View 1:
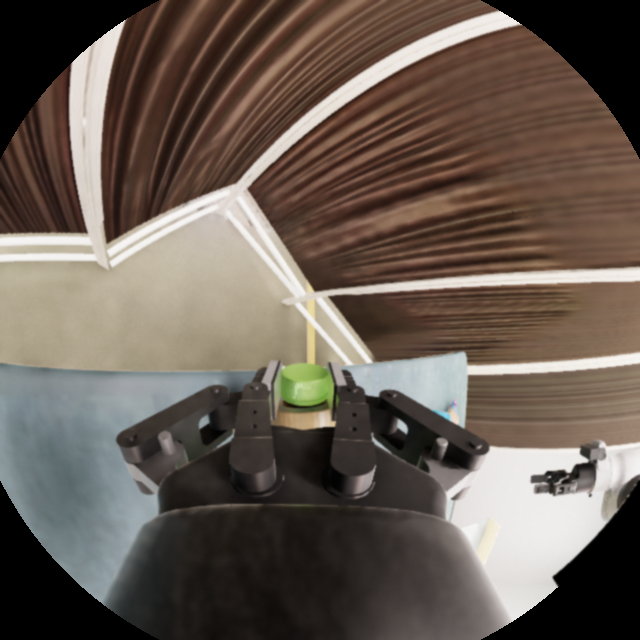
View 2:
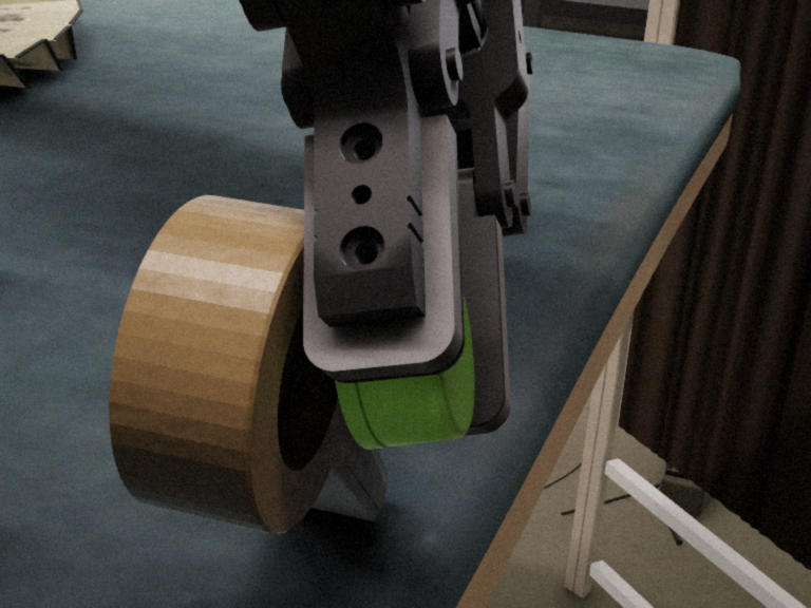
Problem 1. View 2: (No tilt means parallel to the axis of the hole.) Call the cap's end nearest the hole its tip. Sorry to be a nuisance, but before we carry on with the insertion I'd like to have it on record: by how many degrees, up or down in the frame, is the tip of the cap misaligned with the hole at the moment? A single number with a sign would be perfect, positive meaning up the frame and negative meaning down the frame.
-16°
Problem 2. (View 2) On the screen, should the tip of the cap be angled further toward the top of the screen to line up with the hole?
Yes
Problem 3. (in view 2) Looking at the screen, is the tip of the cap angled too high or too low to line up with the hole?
Too low
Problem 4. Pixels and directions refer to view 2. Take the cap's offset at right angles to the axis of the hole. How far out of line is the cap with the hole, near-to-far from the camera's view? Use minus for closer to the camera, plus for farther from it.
+0.8 mm
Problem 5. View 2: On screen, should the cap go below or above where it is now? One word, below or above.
below
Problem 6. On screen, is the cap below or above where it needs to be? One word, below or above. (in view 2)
above
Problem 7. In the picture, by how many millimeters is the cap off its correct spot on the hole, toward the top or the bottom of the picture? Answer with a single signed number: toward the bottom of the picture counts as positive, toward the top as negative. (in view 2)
-4.6 mm
